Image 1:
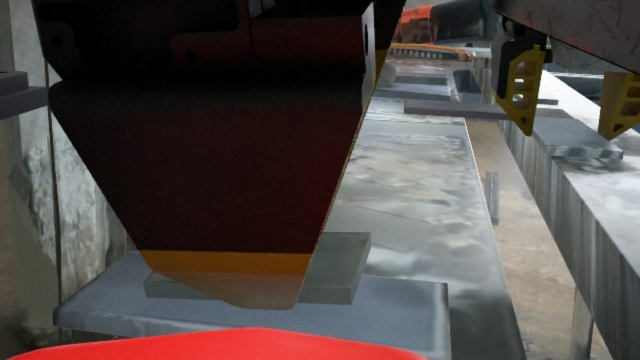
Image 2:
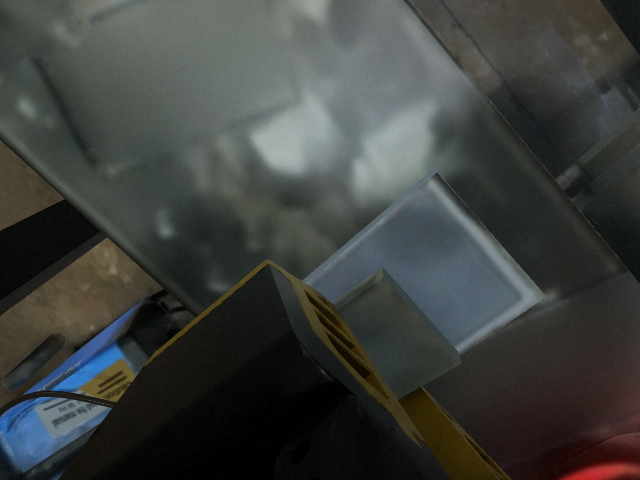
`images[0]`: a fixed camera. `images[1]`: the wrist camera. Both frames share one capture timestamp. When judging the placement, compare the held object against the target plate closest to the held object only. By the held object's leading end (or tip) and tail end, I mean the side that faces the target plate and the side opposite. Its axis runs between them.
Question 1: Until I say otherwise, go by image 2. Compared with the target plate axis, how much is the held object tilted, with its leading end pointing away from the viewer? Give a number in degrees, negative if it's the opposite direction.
-8
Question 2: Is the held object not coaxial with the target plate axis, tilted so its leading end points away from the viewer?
no
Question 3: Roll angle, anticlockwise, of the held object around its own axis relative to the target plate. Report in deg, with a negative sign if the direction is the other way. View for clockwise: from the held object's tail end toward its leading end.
0
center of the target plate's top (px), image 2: (341, 351)
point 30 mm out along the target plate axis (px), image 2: (338, 426)
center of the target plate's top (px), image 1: (264, 295)
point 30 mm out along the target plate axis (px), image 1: (267, 191)
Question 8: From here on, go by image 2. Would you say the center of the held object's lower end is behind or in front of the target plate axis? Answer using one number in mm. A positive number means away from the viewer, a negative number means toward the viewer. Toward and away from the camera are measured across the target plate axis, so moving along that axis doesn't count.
+0.2
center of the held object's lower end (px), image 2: (337, 365)
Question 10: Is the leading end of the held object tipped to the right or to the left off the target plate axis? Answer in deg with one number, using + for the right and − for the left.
+1
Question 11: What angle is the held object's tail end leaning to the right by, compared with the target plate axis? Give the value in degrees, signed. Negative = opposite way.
-1
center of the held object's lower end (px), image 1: (263, 272)
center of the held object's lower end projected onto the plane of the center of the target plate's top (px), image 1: (262, 294)
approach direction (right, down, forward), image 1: [-0.04, 0.96, 0.28]
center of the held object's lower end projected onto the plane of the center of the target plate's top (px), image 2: (338, 351)
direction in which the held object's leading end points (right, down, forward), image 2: [0.07, -0.47, 0.88]
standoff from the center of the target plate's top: 6.6 mm
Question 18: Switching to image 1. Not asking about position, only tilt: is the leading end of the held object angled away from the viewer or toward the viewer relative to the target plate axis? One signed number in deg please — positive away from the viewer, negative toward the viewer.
+4
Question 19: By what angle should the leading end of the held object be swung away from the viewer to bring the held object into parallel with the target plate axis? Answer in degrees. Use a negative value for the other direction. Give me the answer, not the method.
-4
